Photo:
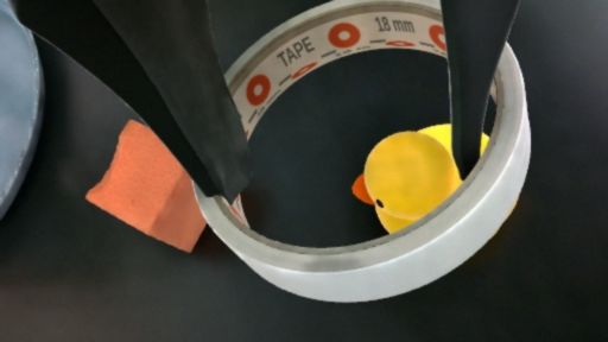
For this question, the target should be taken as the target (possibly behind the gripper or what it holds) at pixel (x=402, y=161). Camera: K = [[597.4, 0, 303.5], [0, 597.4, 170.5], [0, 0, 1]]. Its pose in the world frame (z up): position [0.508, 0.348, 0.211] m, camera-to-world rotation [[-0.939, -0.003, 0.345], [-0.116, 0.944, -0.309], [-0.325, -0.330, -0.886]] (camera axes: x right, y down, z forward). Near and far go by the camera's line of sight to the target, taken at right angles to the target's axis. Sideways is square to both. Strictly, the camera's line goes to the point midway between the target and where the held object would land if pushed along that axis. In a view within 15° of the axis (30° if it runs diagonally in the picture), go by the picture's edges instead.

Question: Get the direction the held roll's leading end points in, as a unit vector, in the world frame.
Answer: [-0.07, 0.22, -0.97]
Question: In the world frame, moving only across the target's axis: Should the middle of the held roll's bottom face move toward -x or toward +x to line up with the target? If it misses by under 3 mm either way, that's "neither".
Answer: -x
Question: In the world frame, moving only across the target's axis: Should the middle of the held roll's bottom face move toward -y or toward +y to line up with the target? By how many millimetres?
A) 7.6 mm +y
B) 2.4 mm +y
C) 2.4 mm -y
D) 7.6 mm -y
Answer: C
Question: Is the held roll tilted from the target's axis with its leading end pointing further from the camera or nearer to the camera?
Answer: nearer
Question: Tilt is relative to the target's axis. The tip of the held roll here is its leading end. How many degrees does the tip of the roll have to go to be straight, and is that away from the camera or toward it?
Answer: 13°, away from the camera
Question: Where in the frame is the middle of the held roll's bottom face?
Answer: (361, 151)
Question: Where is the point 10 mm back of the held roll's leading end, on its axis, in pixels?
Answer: (350, 130)
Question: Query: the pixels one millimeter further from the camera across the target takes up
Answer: 3.1
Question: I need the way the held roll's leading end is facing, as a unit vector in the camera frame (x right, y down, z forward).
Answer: [0.36, 0.53, 0.77]
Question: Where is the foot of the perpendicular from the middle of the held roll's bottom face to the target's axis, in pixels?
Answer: (392, 143)
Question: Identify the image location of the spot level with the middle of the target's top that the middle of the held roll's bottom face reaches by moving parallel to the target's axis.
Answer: (372, 168)
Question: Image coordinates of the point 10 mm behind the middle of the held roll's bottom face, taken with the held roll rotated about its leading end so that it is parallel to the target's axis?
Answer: (352, 138)
